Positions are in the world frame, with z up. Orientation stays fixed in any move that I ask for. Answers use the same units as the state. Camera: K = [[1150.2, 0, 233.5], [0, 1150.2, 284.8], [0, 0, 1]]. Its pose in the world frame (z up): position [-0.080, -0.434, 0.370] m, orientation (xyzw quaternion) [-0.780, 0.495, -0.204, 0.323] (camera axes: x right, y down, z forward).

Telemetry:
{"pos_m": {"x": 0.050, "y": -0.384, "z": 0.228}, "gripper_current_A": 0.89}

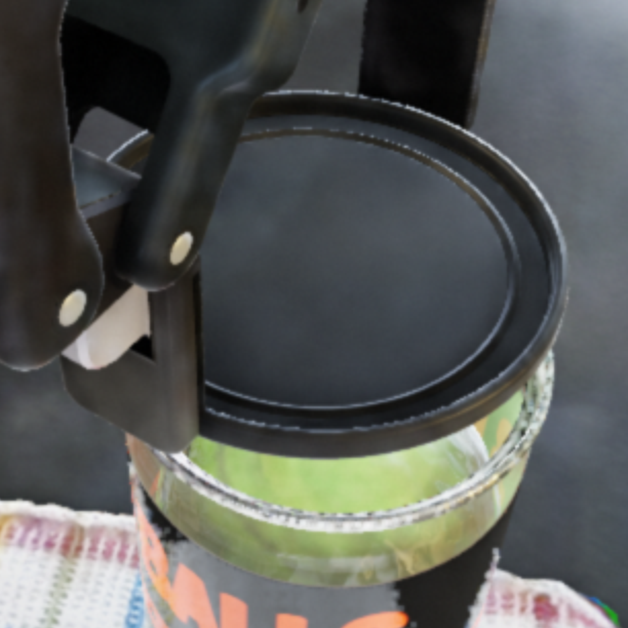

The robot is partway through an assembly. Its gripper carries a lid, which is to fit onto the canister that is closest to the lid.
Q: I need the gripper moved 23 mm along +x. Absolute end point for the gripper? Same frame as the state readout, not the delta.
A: {"x": 0.073, "y": -0.384, "z": 0.228}
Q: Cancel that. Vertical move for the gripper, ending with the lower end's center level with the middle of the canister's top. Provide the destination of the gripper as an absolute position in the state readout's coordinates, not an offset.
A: {"x": 0.050, "y": -0.384, "z": 0.214}
